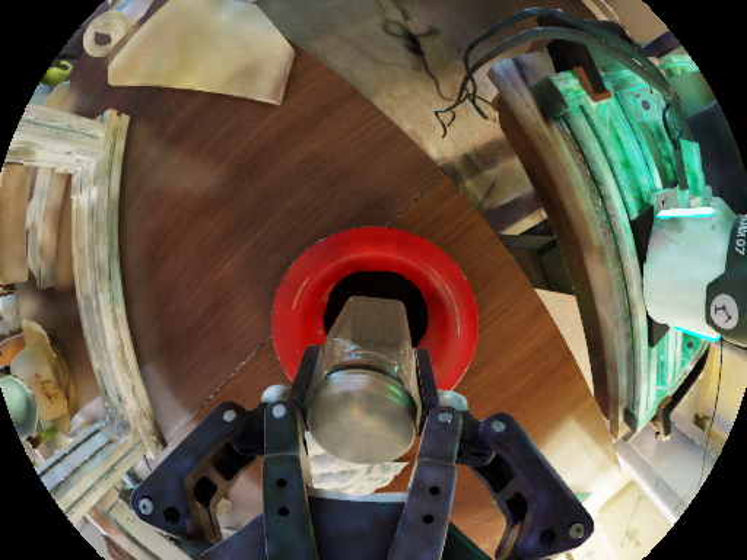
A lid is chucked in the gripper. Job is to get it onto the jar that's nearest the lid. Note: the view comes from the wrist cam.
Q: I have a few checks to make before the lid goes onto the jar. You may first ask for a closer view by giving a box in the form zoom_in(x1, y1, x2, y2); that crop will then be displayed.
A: zoom_in(270, 340, 470, 540)
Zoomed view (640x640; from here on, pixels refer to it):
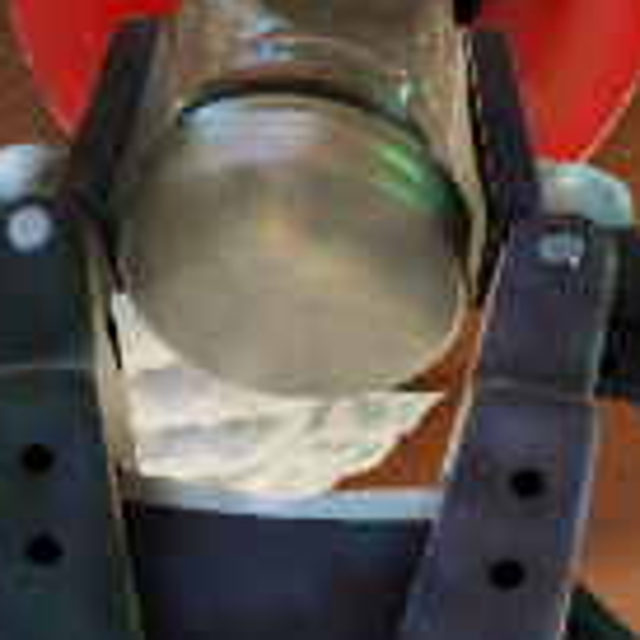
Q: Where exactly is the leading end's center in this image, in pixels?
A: (302, 234)
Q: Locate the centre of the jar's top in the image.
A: (300, 214)
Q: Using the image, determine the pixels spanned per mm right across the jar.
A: 7.3
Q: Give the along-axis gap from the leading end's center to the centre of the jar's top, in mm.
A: 4 mm
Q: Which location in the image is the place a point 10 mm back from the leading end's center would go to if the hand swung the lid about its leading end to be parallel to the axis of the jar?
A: (296, 281)
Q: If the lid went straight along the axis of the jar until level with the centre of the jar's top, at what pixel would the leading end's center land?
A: (304, 216)
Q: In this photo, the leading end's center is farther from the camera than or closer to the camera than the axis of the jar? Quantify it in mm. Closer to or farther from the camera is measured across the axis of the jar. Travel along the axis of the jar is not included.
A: 0 mm
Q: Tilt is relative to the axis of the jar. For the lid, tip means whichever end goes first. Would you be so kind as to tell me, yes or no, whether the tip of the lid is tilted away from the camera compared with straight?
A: No
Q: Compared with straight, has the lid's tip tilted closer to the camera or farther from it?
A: Closer to the camera.
